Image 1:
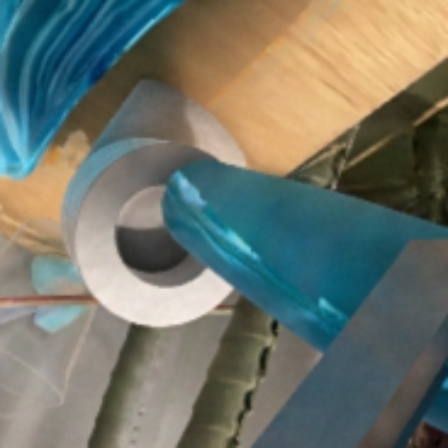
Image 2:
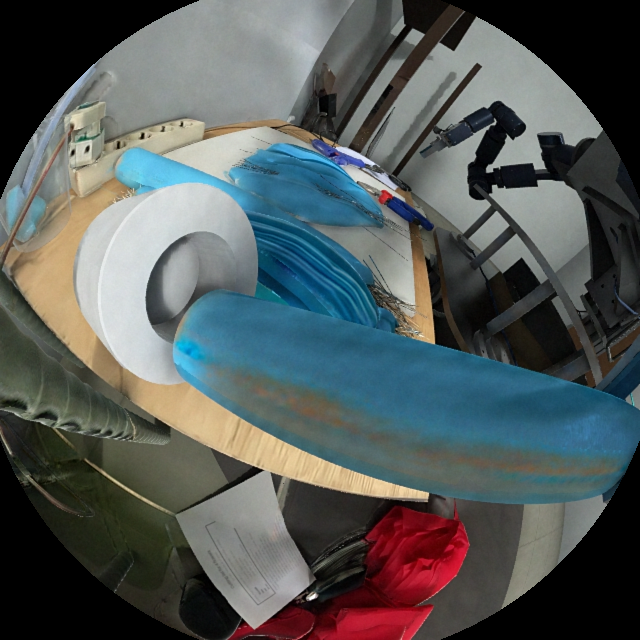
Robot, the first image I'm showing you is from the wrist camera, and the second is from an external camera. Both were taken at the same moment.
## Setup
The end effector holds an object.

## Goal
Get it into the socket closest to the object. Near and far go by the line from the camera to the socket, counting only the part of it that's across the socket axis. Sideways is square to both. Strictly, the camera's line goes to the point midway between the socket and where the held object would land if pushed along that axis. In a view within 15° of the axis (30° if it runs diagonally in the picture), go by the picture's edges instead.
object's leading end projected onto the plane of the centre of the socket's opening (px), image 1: [205, 206]
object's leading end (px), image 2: [211, 337]
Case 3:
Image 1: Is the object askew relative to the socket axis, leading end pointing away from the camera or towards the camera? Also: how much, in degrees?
away, 1°
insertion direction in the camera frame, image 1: [-0.48, -0.20, 0.86]
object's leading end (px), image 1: [208, 207]
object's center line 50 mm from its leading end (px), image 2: [339, 386]
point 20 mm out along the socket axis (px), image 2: [239, 302]
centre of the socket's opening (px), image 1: [167, 237]
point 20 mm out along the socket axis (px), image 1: [181, 247]
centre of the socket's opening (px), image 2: [197, 288]
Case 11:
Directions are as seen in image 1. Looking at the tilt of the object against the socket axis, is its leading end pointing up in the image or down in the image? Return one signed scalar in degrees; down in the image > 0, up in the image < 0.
-1
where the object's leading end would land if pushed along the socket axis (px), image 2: [206, 334]
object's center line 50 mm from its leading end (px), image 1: [256, 232]
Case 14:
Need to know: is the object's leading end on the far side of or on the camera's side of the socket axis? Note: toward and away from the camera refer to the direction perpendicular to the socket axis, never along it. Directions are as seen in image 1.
far side
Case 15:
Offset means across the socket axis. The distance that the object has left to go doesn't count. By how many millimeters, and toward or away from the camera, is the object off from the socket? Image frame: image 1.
8 mm away from the camera.
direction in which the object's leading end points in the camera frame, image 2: [-0.91, -0.25, 0.33]
